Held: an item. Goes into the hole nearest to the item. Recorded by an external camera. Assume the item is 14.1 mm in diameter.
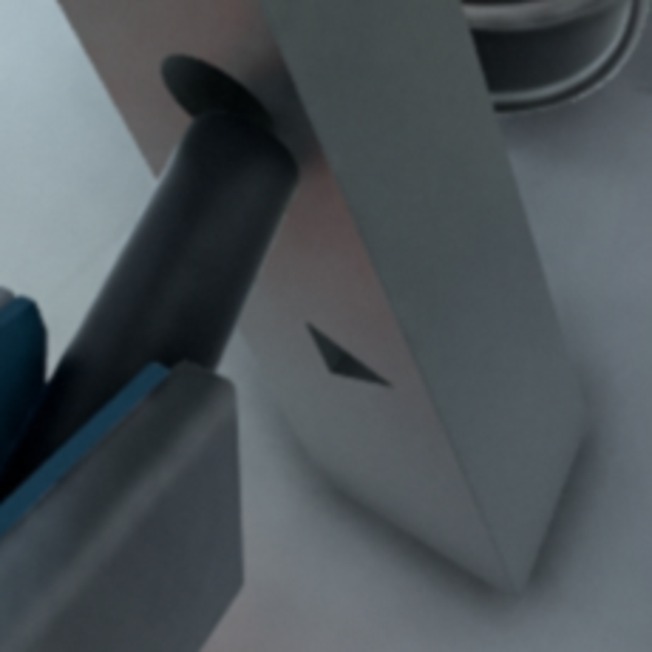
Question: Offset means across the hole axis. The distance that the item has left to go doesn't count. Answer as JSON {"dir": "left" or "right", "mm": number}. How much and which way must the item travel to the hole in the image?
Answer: {"dir": "left", "mm": 5}

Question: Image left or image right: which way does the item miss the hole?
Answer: Image right

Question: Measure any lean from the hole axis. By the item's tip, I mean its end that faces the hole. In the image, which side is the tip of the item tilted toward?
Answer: Left

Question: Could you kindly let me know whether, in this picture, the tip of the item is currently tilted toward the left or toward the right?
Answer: The tip is tilted toward the left.

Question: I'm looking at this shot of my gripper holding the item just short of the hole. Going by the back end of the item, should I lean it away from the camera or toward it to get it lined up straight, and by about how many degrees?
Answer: Away from the camera, 7°

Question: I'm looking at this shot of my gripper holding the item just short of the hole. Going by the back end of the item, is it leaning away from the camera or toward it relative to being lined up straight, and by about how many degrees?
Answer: Toward the camera, 7°

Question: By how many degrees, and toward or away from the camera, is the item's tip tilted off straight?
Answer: 7 degrees, away from the camera.

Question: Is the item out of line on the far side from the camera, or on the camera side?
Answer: On the far side from the camera, 2 mm.
